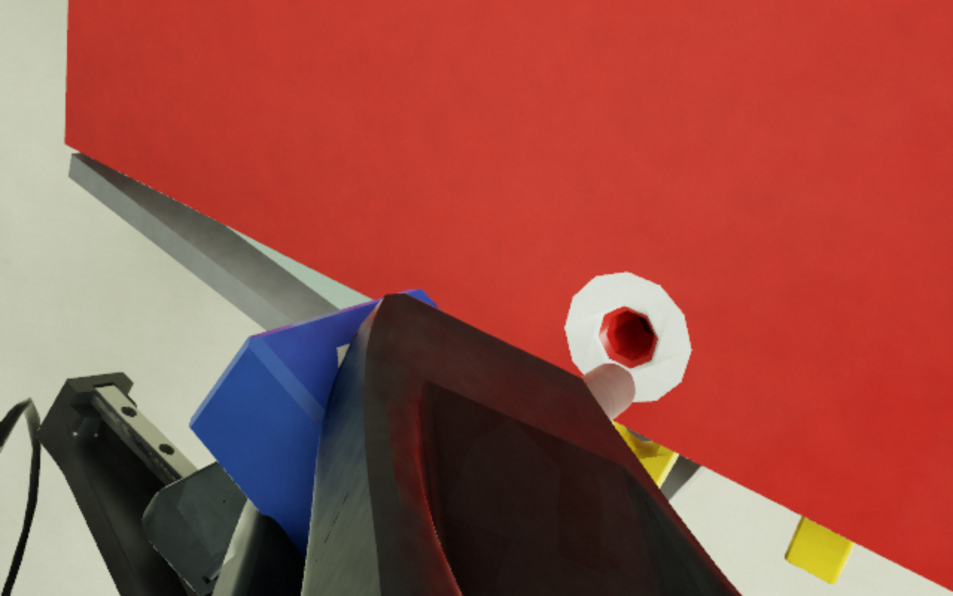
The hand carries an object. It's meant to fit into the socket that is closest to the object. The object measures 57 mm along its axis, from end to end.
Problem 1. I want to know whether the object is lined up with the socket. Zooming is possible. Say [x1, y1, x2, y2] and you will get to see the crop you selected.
[500, 200, 830, 530]
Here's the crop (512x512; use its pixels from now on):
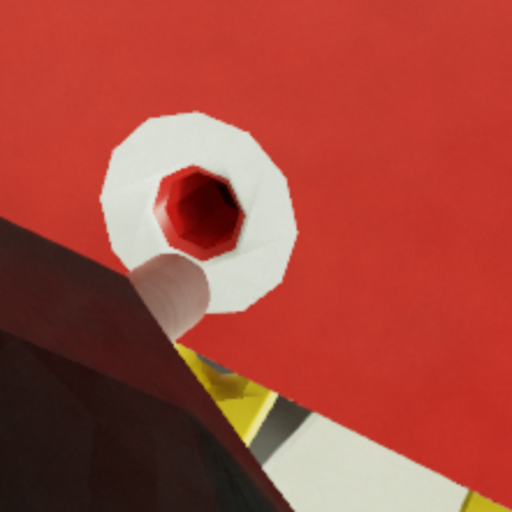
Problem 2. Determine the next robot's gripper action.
Tilt the object's back end 6 deg left and 6 deg toward the bottom of the picture, pivoting on its leading end. Move the object 11 mm left and 4 mm toward the bottom of the picture. Then guide it straight in.
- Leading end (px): (193, 276)
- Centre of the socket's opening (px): (195, 215)
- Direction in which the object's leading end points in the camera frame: [0.46, -0.16, 0.87]
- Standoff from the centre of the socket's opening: 25 mm
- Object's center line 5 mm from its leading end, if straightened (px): (165, 296)
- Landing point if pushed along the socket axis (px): (307, 192)
